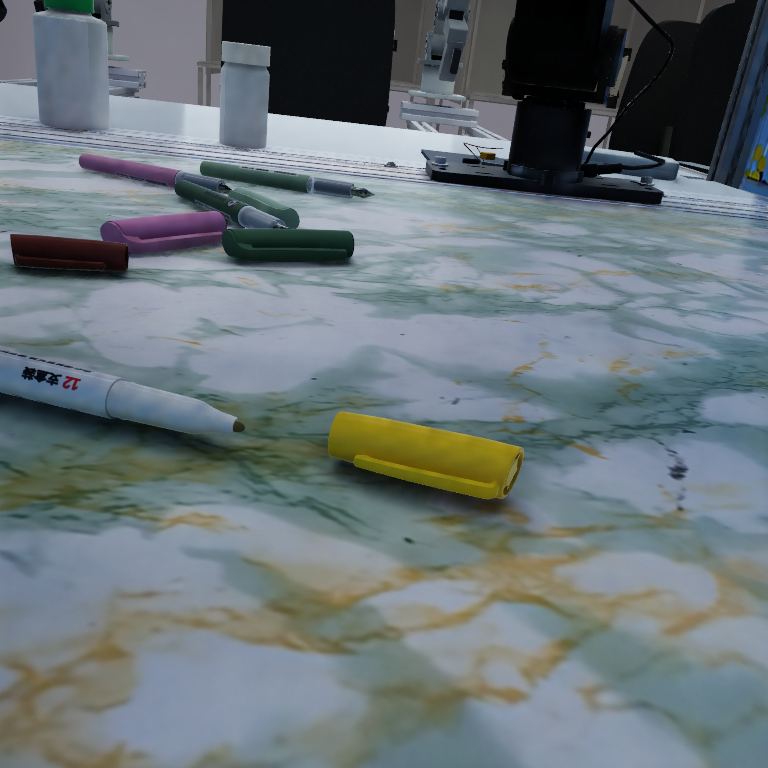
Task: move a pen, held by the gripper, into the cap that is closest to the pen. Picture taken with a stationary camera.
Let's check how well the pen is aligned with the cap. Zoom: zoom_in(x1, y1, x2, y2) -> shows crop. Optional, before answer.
zoom_in(120, 290, 430, 600)
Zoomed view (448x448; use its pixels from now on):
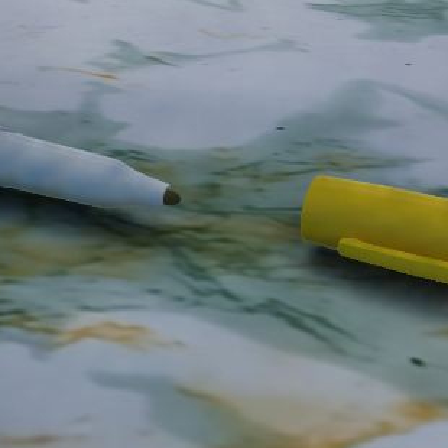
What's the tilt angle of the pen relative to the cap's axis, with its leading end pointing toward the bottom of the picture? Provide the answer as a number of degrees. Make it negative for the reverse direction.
0.5
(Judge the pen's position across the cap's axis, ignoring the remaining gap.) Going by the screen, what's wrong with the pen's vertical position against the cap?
It's low
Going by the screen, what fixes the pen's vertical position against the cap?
Bring it higher
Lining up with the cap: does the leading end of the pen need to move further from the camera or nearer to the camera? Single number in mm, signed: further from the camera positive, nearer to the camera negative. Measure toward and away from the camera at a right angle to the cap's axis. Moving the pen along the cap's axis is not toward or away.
4.8
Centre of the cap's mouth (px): (311, 207)
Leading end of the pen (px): (180, 200)
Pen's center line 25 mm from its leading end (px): (38, 166)
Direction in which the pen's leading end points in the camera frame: [0.96, 0.20, -0.21]
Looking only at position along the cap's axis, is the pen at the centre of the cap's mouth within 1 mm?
No
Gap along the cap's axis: 19.7 mm
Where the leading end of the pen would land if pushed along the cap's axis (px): (298, 227)
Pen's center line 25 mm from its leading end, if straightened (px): (38, 167)
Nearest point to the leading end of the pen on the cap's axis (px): (196, 182)
